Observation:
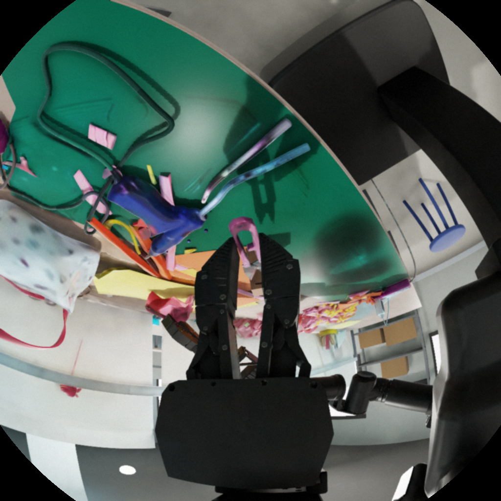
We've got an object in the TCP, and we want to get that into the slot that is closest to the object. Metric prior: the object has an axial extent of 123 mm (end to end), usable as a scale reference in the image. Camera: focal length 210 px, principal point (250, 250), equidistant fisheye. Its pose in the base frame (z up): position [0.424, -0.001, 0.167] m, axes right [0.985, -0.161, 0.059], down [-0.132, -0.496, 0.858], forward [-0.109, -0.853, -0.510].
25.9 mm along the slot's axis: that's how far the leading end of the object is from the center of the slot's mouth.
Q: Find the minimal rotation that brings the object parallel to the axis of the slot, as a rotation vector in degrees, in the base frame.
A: [0, 0, 0]
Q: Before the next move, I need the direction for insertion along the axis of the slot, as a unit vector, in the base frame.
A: [0.00, -1.00, 0.00]
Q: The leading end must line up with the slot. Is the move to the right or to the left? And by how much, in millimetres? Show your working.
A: Leading end at (257, 277), slot at (264, 282)
Gap along the axis ≈ 25.9 mm
Pushed straight in, it lands at (260, 284)
Its miss has a component of 4.7 px to the left
Scale that way ≈ 0.7 px/mm
Offset = 4.7 / 0.7 = 6.7 mm
Final answer: right, 6.7 mm
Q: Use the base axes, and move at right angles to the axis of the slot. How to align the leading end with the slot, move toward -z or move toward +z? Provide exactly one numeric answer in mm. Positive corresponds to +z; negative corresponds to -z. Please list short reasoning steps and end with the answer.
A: Move to the right ≈ 6.8 mm, along [0.98, 0.00, -0.19]
Move further from the camera ≈ 0.2 mm, along [-0.19, 0.00, -0.98]
z: 6.8 × -0.19 + 0.2 × -0.98 = -1.5 mm
Final answer: -1.5
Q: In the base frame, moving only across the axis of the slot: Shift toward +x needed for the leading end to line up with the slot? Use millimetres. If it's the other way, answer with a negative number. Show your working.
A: Move to the right ≈ 6.8 mm, along [0.98, 0.00, -0.19]
Move further from the camera ≈ 0.2 mm, along [-0.19, 0.00, -0.98]
x: 6.8 × 0.98 + 0.2 × -0.19 = 6.6 mm
Final answer: 6.6
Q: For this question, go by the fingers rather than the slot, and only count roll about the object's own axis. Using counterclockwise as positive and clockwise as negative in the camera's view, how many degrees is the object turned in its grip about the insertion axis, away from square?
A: +15°
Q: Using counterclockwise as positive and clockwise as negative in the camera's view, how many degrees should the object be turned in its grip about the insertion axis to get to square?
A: -15°
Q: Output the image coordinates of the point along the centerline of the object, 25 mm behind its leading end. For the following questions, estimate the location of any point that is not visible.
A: (255, 269)
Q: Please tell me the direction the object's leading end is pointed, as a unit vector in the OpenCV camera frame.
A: [0.17, 0.50, 0.85]
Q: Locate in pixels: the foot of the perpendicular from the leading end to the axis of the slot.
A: (262, 275)
